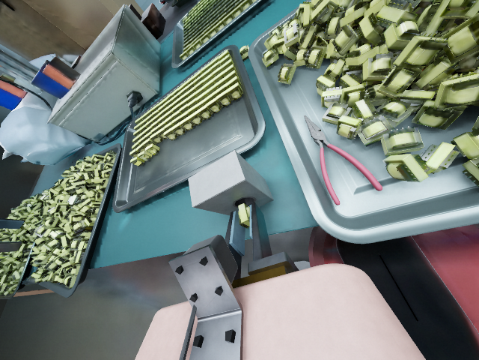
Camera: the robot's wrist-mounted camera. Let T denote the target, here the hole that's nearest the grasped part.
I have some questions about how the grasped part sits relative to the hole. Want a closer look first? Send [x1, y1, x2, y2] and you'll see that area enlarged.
[190, 160, 290, 260]
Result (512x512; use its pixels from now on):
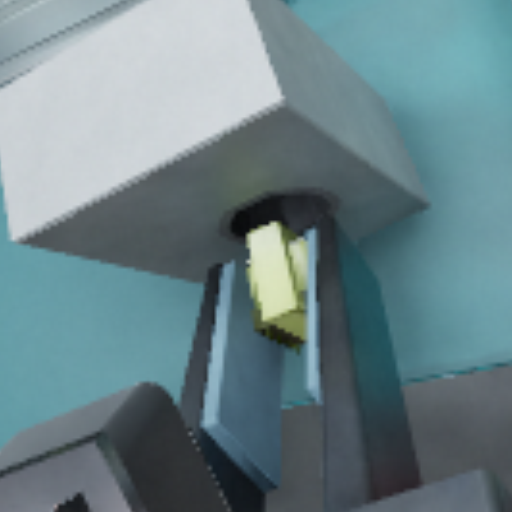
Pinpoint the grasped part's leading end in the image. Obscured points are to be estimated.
[288, 245]
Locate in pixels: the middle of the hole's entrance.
[280, 217]
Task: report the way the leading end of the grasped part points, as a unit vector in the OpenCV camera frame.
[-0.17, -0.78, 0.60]
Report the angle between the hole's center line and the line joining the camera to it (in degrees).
71
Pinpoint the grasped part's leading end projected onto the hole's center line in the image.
[288, 241]
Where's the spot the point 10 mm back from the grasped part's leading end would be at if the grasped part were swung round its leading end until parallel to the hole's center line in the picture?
[302, 286]
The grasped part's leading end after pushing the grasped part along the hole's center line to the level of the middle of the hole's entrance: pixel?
[280, 221]
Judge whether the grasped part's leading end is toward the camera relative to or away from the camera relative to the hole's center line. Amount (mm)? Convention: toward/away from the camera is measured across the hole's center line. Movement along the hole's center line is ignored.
Unclear from this view: probably between 7.0 mm toward and 5.0 mm away. I'd look again from closer, or from another side.
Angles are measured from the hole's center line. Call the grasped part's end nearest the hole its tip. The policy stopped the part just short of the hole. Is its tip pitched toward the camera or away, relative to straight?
Its tip is pitched away from the camera.
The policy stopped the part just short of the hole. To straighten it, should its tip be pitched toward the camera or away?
Its tip should be pitched toward the camera.
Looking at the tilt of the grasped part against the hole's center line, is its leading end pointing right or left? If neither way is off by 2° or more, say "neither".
Right
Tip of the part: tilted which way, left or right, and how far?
5° to the right
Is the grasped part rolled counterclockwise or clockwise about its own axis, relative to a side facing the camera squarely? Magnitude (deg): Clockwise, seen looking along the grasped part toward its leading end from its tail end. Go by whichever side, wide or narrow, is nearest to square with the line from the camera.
23° counterclockwise
